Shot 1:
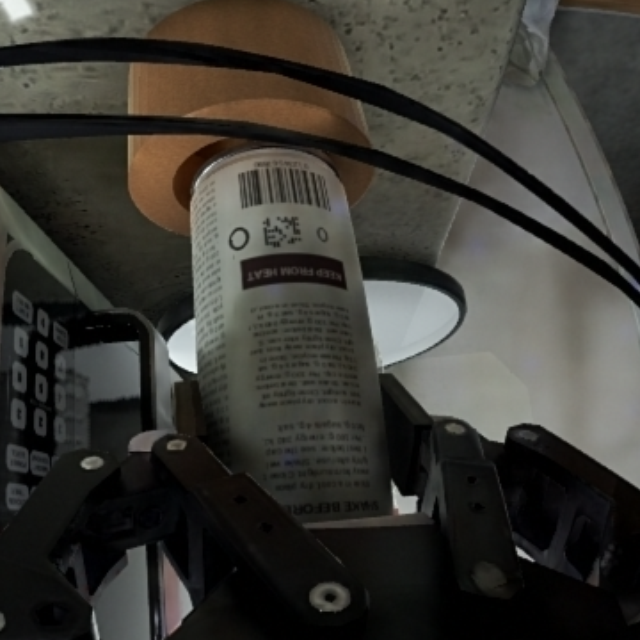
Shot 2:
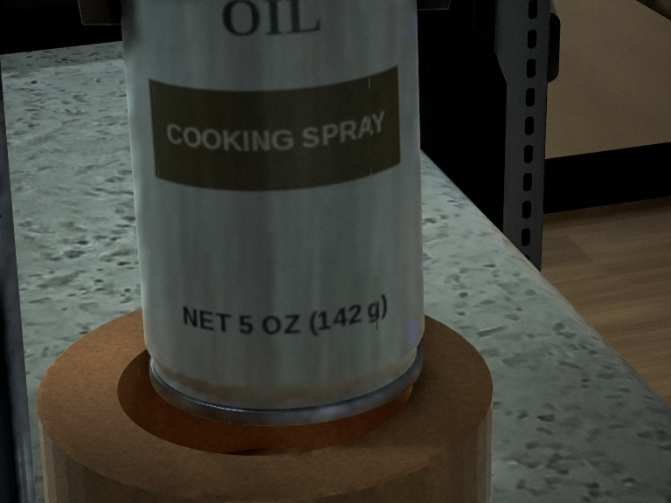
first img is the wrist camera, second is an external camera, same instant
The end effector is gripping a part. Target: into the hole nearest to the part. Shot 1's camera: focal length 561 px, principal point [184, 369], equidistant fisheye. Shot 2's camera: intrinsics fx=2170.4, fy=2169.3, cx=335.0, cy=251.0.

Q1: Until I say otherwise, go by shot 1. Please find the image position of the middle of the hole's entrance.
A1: [253, 184]

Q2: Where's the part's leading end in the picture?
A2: [266, 188]

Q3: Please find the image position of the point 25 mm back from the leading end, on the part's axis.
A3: [273, 248]

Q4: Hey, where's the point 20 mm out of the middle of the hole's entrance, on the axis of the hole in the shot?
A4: [259, 232]

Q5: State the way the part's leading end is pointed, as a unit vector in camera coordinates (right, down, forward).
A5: [-0.03, -0.94, 0.33]

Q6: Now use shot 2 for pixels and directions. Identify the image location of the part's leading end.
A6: [286, 368]

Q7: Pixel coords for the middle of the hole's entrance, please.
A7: [265, 382]

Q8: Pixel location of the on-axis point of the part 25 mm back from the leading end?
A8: [280, 247]

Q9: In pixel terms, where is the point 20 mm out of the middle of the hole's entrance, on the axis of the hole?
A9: [261, 288]

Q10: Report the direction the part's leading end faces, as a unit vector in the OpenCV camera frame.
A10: [0.04, 0.93, 0.36]

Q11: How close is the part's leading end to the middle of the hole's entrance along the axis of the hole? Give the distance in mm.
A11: 2.4 mm

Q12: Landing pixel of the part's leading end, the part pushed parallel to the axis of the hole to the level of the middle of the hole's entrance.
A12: [286, 379]

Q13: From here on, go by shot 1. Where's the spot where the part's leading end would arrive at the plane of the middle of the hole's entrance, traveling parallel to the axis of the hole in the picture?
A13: [265, 183]

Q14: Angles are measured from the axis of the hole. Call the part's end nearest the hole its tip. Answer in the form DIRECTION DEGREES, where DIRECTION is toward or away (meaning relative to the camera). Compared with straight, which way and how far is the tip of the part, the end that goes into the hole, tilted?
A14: away 3.6

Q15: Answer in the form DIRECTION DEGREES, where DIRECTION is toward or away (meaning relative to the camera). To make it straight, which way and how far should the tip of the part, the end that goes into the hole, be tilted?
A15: toward 3.6

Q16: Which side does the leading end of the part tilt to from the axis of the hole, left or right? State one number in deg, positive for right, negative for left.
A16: 0.2

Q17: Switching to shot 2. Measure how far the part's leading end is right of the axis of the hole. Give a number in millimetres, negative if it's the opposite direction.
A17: 4.2
